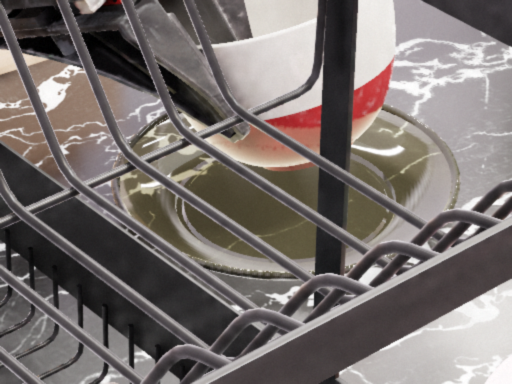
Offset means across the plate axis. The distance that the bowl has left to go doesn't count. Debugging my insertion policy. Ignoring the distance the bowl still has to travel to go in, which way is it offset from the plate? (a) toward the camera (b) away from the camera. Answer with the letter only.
b
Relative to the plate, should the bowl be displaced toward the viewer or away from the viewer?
Toward the viewer
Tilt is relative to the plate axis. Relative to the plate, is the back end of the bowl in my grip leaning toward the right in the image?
No
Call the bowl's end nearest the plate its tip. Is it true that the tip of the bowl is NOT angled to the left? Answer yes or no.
yes
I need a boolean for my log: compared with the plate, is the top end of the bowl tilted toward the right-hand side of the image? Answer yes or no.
no
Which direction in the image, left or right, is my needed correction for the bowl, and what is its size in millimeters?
Left, 9 mm
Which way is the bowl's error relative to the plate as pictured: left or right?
Right
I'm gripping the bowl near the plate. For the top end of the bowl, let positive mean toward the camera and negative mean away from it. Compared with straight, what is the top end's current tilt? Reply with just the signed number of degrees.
-10
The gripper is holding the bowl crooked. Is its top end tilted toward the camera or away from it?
away
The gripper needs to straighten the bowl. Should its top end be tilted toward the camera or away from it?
toward
